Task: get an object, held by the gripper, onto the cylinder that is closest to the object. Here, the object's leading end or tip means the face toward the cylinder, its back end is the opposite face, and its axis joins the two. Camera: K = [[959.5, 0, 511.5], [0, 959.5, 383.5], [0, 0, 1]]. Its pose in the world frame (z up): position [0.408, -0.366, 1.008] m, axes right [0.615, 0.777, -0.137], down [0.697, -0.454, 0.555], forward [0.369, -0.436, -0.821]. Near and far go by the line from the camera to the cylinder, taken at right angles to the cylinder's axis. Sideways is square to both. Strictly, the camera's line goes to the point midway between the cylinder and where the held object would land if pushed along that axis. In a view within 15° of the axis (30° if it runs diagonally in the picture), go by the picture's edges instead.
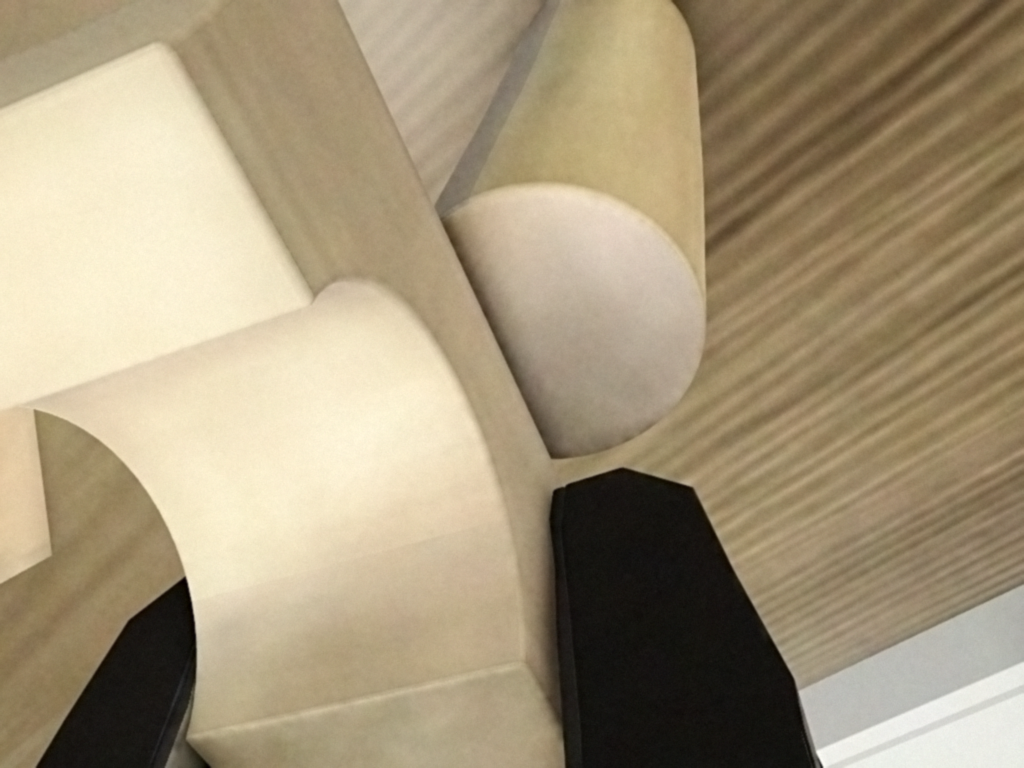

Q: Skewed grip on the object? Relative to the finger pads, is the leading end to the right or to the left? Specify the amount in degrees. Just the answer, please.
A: 3° right
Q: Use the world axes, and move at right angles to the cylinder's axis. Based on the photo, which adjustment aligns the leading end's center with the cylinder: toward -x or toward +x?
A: +x
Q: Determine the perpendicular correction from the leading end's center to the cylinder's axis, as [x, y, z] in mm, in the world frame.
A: [13.1, 14.6, 0.0]
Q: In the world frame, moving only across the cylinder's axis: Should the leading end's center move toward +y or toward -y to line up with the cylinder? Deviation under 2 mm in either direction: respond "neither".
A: +y
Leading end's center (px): (326, 333)
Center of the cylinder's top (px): (544, 338)
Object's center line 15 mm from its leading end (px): (287, 433)
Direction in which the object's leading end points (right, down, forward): [0.04, -0.56, 0.82]
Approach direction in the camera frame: [0.14, -0.56, 0.82]
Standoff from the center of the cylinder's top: 3.9 mm
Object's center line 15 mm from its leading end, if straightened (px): (269, 432)
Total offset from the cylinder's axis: 19.6 mm
